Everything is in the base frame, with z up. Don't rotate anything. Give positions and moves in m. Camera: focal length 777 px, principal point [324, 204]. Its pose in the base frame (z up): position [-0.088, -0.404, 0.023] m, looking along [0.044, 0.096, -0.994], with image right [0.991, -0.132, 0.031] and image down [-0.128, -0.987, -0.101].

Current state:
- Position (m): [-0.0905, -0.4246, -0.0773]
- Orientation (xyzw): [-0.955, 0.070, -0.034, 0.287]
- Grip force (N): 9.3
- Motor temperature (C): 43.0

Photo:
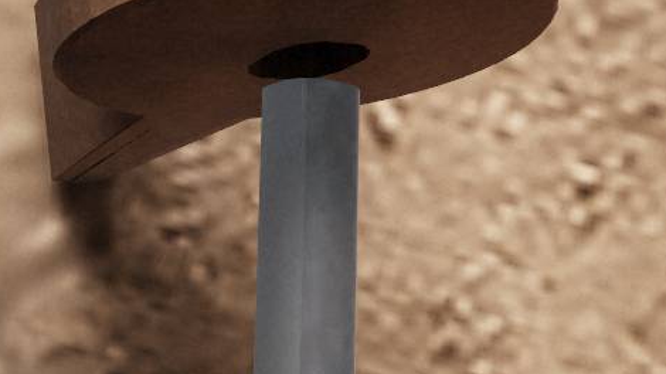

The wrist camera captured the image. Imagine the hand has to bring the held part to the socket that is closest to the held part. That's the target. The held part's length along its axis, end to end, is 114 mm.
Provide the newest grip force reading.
9.3 N
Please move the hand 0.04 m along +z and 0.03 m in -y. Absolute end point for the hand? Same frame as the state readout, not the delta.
[-0.0905, -0.4546, -0.0373]
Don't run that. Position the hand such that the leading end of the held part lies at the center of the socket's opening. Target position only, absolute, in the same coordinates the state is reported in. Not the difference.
[-0.0901, -0.4198, -0.0807]
